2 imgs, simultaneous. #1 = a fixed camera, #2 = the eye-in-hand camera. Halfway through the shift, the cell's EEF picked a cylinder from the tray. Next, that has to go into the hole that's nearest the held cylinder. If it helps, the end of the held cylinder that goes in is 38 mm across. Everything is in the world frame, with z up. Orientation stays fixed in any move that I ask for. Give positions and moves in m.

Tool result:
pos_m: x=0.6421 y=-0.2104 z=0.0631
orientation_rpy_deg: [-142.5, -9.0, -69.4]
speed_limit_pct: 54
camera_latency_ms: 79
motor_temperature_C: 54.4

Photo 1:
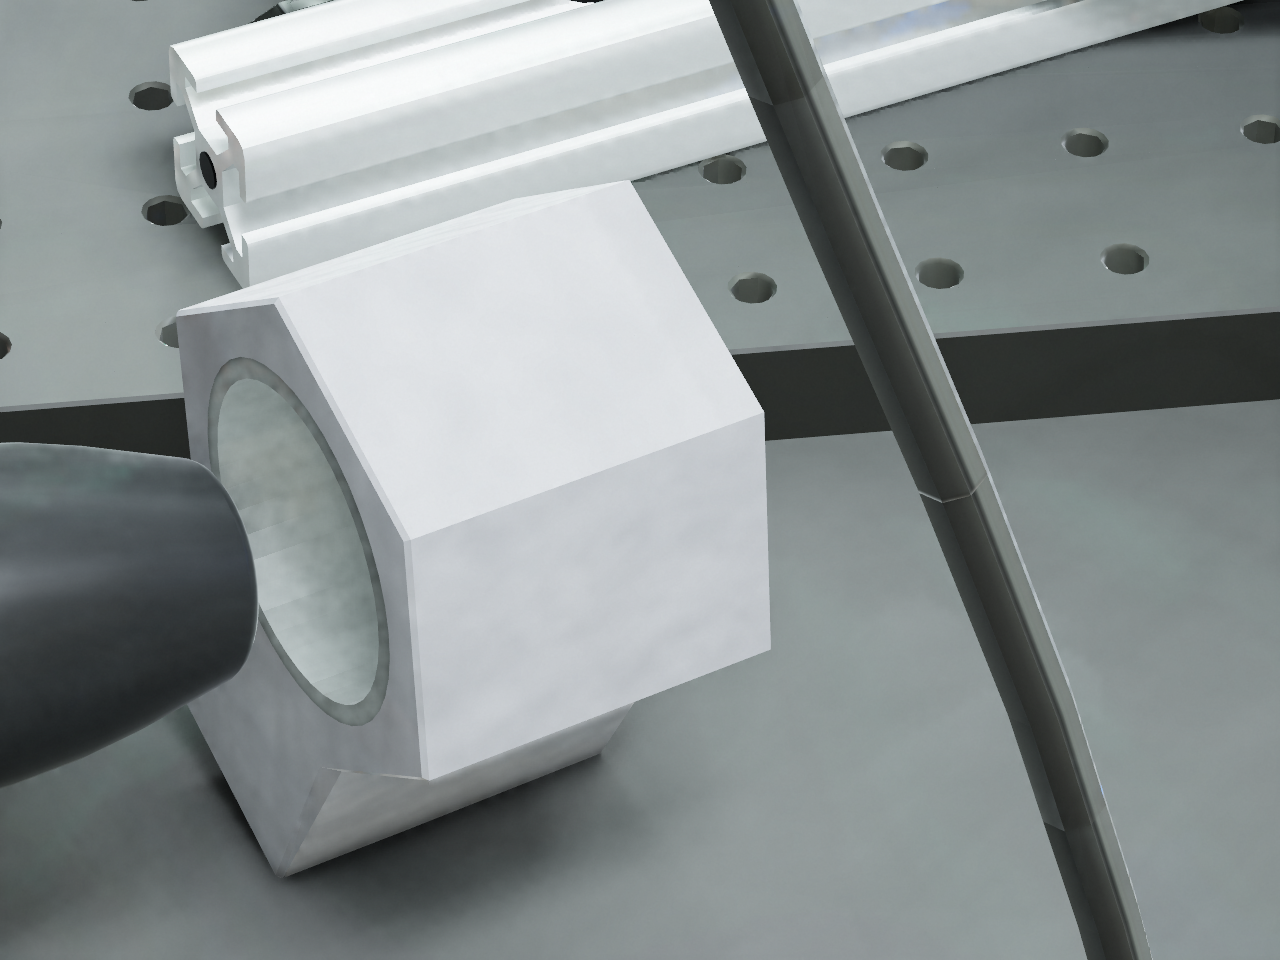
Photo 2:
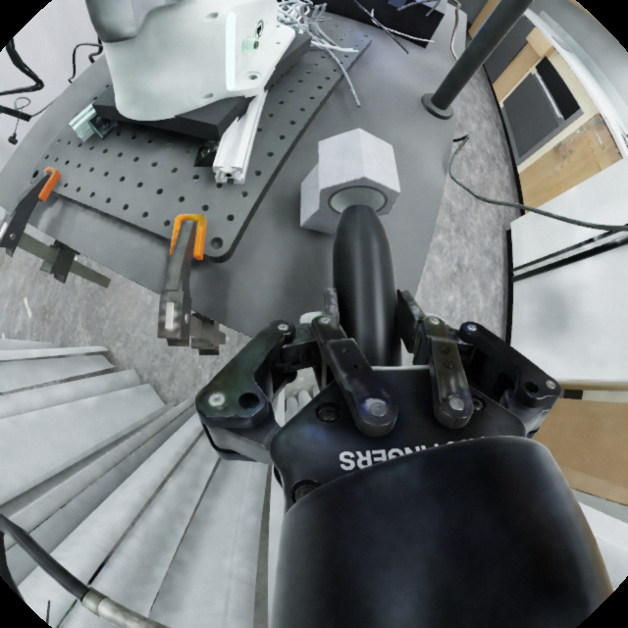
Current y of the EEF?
-0.2104
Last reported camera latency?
79 ms
